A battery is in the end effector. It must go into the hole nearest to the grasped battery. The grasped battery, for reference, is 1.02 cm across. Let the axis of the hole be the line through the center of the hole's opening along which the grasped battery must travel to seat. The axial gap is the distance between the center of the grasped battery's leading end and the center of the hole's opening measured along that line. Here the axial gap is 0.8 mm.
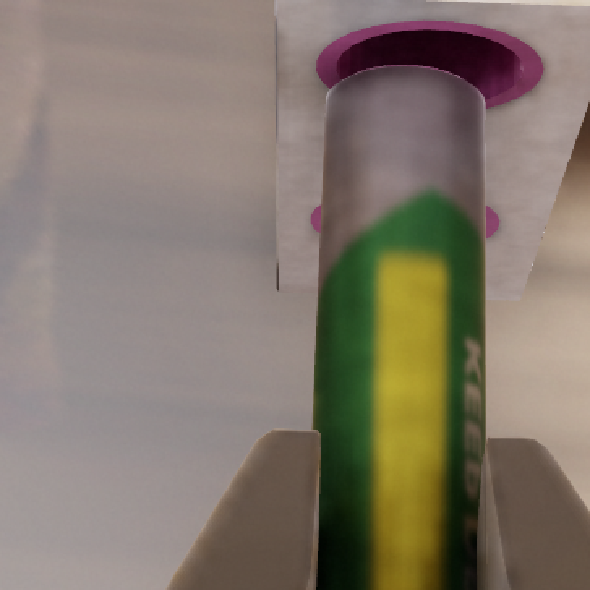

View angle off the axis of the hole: 66°
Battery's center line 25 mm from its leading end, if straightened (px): (398, 487)
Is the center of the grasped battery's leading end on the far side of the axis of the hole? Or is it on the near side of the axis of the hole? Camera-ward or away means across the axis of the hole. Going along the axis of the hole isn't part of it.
Far side
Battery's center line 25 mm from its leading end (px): (397, 483)
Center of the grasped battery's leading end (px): (405, 95)
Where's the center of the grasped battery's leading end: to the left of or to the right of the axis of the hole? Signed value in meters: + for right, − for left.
-0.002
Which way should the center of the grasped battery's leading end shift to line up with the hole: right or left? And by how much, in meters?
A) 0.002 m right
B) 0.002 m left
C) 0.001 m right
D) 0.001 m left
A
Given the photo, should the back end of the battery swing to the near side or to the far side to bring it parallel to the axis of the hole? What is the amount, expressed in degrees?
Far side, 2°
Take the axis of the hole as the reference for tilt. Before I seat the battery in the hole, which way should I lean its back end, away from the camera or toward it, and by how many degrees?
Away from the camera, by 2 degrees.
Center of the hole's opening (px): (429, 69)
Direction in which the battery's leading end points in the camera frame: [0.02, -0.87, 0.50]
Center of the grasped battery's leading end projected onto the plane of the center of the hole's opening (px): (405, 84)
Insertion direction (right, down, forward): [0.02, -0.88, 0.47]
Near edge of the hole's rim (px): (430, 29)
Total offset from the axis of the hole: 0.003 m
